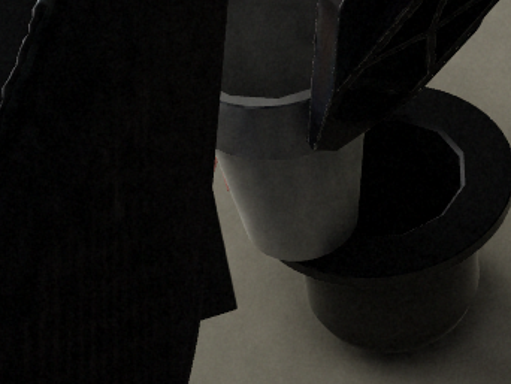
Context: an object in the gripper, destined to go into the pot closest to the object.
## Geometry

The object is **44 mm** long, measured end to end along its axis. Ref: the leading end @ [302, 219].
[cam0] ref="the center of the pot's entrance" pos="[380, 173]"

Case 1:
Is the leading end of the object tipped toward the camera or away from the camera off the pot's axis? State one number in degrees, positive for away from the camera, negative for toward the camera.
1

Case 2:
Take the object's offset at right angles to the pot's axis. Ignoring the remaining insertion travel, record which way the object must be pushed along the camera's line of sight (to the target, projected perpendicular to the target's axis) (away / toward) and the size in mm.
Away, 9.5 mm

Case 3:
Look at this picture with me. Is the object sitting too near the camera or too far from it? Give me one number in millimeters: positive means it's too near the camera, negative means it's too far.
+9.5 mm

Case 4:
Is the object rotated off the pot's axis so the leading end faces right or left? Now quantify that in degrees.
0°

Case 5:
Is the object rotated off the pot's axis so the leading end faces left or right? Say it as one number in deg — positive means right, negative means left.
0

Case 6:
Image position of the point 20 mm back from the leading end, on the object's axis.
[290, 140]

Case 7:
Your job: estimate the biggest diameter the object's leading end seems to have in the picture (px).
115

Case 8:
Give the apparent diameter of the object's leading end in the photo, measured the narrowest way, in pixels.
83

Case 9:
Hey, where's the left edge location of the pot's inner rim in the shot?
[297, 186]

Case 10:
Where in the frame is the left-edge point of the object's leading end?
[244, 227]

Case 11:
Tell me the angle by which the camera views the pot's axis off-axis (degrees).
45

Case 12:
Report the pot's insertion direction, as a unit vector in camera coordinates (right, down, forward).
[0.02, 0.77, 0.64]

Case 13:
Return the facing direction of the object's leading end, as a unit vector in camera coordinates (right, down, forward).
[0.00, 0.76, 0.65]

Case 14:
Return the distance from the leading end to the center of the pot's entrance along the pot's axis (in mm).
1.2

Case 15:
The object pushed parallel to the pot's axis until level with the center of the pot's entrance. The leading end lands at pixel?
[302, 223]

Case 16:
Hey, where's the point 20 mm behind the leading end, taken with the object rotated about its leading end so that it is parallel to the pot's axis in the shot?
[289, 139]
